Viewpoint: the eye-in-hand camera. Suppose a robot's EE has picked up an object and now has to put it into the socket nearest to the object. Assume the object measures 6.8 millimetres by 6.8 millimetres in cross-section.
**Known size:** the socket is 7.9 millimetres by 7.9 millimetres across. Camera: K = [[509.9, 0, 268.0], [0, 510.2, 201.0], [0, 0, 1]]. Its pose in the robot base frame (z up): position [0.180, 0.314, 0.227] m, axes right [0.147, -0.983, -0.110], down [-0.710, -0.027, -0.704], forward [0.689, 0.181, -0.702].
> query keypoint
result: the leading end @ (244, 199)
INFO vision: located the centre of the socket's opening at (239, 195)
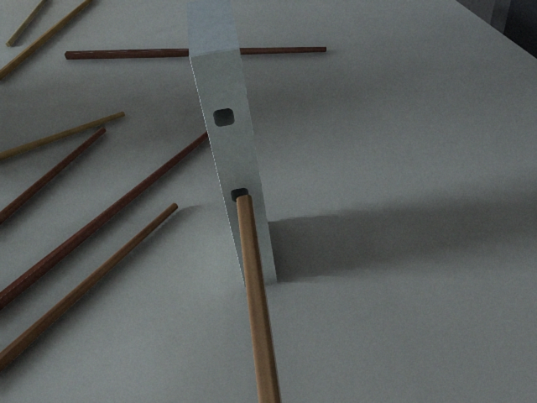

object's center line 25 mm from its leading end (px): (250, 243)
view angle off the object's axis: 44°
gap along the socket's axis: 7.1 mm
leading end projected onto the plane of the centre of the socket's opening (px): (243, 188)

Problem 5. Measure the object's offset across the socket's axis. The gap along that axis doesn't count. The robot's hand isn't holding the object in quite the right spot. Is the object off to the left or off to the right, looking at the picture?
It's off to the right.

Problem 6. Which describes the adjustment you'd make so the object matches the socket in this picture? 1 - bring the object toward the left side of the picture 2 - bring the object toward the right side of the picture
1

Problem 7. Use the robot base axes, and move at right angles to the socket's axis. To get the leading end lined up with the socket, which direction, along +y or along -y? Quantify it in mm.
1.9 mm +y

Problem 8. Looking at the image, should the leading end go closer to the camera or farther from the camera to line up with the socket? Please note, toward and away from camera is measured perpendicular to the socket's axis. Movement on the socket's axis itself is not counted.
farther

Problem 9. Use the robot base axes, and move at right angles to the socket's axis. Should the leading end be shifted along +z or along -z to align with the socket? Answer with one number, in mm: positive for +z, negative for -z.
-3.4

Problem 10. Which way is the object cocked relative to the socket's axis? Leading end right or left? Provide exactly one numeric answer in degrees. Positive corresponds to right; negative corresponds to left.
1

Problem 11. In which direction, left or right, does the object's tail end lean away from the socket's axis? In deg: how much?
1° left

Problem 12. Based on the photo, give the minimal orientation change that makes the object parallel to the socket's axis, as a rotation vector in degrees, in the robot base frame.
[0, 0, 1]

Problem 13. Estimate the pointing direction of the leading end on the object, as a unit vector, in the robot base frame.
[0.96, 0.27, 0.01]

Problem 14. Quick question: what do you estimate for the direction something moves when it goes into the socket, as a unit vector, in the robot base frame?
[0.96, 0.28, 0.00]

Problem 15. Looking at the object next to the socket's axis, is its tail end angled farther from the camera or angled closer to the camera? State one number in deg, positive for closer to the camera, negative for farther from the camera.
0

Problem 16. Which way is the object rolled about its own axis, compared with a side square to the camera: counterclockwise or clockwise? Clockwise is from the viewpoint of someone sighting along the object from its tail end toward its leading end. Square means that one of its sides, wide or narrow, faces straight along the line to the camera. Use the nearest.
counterclockwise
